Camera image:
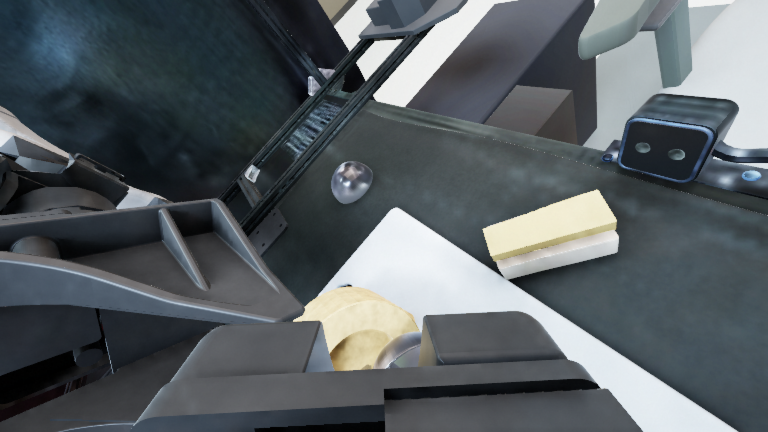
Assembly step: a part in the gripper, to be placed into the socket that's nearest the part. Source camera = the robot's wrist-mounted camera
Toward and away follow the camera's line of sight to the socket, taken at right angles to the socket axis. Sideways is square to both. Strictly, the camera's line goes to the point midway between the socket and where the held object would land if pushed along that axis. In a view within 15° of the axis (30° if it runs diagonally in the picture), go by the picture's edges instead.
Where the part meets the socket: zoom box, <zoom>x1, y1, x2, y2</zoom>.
<zoom>290, 182, 540, 432</zoom>
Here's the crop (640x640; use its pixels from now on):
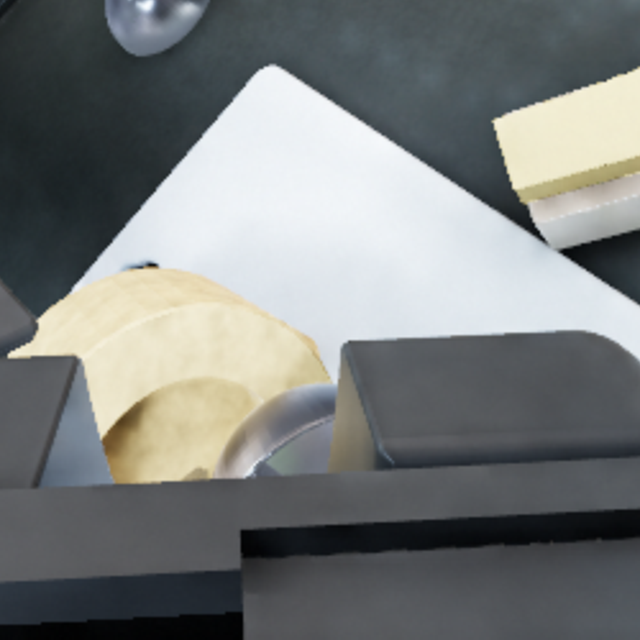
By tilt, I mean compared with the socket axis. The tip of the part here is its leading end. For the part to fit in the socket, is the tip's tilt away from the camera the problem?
No
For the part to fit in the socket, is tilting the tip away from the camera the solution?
Yes
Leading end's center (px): [286, 432]
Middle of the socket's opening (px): [189, 492]
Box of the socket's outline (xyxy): [75, 377, 289, 610]
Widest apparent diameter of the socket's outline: 249 px
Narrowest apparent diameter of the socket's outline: 195 px
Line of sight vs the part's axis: 46°
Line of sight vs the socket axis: 36°
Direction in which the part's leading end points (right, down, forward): [-0.33, -0.26, 0.91]
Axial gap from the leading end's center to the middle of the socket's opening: 12 mm
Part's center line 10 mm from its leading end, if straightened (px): [309, 452]
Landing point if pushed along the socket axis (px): [261, 410]
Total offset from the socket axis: 24 mm
